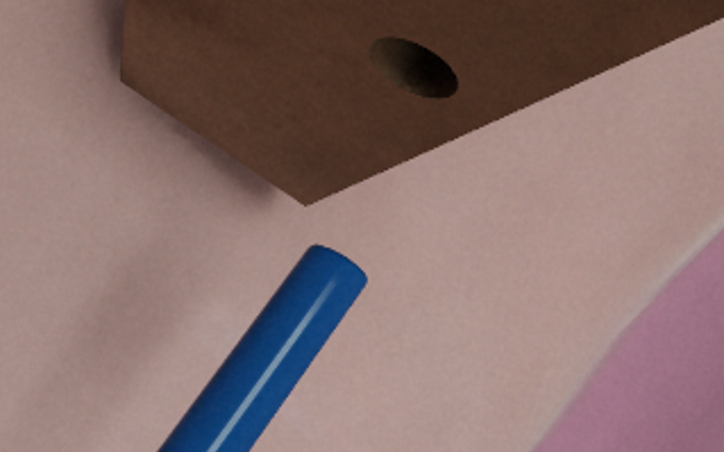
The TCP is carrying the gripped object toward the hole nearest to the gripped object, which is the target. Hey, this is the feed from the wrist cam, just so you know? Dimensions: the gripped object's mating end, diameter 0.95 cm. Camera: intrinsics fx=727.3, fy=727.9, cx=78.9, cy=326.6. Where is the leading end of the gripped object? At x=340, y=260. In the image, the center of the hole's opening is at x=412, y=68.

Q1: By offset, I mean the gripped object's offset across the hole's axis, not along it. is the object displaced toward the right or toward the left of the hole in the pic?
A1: toward the right
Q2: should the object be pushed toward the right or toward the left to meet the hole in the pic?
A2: toward the left
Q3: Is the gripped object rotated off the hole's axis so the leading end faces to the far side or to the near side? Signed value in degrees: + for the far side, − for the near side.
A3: 1
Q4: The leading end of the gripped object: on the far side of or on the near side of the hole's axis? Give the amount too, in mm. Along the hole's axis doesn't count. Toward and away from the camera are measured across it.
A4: 7.4 mm to the far side
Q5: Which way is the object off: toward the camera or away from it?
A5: Away from the camera, 7.4 mm.
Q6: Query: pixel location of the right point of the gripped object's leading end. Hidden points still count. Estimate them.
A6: x=370, y=279
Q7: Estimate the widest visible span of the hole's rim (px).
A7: 98
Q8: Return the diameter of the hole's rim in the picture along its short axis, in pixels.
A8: 47
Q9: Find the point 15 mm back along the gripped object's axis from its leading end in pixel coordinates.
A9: x=273, y=354
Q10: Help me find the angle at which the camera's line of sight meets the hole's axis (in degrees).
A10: 64
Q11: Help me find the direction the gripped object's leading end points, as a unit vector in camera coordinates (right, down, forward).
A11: [0.58, -0.82, -0.04]
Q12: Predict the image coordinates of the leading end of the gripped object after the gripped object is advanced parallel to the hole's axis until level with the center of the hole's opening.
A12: x=440, y=116
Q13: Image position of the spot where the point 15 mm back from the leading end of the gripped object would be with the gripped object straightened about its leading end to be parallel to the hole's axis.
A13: x=274, y=355
